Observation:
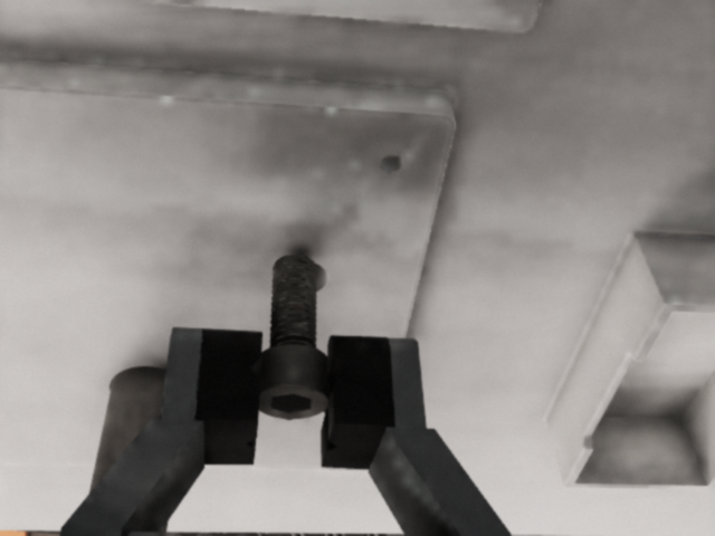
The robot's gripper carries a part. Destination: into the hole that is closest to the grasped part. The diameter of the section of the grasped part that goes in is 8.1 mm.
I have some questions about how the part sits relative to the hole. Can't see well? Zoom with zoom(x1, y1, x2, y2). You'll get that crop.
zoom(150, 170, 410, 430)
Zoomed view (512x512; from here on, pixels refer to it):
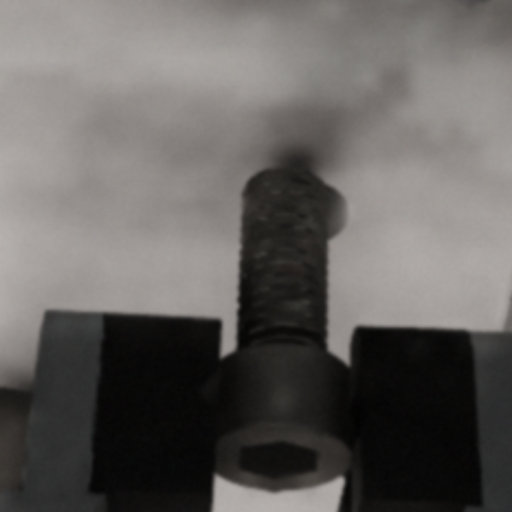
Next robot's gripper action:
Tilt the part's rear end 10 degrees nearer to the camera, pivoting on its leading end. Move the part 0.2 cm to the right and 0.7 cm further from the camera. Then push it straight in.
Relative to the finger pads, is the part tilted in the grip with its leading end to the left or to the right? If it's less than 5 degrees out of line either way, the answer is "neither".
neither
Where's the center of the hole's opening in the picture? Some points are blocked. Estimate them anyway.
[304, 214]
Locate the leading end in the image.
[285, 189]
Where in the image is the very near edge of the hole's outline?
[305, 182]
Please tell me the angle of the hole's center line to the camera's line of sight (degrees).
45
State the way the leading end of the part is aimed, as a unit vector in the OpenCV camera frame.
[-0.03, -0.81, 0.58]
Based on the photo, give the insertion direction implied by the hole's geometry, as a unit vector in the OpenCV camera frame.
[-0.05, -0.70, 0.71]
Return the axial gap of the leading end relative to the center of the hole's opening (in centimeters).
0.4
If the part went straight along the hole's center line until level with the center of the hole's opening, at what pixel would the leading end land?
[285, 163]
